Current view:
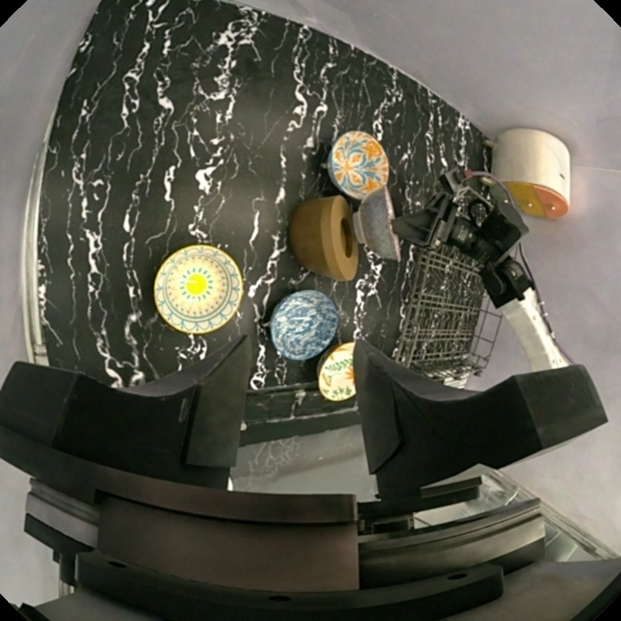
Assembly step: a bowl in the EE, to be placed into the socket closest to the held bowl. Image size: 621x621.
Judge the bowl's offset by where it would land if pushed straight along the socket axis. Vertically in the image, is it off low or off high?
High
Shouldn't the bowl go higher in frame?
No
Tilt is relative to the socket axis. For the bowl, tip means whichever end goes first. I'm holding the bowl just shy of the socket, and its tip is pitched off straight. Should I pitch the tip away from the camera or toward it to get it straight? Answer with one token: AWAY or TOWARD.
AWAY
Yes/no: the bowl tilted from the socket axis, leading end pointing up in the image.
No
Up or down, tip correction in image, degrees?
Up 3°
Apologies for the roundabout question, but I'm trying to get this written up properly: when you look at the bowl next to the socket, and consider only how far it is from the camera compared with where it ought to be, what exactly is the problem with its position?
It's too far from the camera
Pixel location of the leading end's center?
(357, 228)
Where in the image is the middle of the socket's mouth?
(346, 237)
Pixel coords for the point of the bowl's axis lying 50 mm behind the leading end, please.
(388, 222)
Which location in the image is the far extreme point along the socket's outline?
(352, 236)
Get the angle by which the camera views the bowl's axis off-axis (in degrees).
79 degrees
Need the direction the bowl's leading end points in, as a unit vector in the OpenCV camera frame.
[-0.92, 0.10, 0.38]
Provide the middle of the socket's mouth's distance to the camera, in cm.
44.7 cm
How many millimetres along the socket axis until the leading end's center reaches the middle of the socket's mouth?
13.9 mm
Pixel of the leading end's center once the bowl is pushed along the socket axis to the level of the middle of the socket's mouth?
(348, 229)
